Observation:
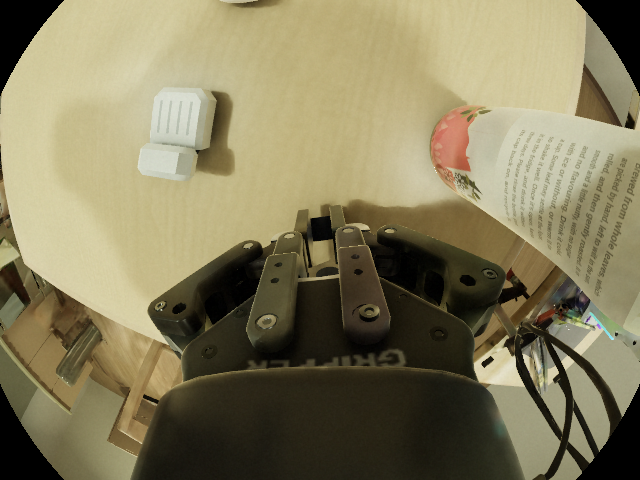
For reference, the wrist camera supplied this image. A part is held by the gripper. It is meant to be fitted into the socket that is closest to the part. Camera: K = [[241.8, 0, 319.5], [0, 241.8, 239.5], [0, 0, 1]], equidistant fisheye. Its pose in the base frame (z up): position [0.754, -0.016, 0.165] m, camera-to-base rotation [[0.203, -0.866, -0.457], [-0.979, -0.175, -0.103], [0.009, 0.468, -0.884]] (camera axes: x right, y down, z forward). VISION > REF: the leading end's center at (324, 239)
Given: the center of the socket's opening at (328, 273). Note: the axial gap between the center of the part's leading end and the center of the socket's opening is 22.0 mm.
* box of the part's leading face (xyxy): [312, 238, 336, 241]
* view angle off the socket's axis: 54 degrees
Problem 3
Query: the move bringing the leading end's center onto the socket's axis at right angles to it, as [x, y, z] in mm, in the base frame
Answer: [0.0, 0.0, 7.2]
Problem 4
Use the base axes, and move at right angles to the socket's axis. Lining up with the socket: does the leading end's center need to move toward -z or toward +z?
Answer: +z
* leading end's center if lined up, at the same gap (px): (324, 245)
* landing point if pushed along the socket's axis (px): (328, 267)
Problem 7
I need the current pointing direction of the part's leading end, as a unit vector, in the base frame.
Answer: [-0.85, -0.31, 0.42]
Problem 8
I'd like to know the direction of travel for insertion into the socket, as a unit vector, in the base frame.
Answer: [-0.94, -0.33, 0.00]
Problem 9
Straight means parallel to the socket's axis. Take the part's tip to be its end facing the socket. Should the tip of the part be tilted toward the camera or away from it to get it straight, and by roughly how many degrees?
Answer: Away from the camera, 25°
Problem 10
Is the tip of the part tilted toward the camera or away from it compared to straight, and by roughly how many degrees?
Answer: Toward the camera, 25°
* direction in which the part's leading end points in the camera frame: [0.14, 0.99, 0.05]
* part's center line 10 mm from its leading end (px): (322, 224)
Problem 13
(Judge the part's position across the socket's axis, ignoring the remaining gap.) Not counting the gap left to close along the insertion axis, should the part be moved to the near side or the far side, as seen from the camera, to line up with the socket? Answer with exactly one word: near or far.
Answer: near
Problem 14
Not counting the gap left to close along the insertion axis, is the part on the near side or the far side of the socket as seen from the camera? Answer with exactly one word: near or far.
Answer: far
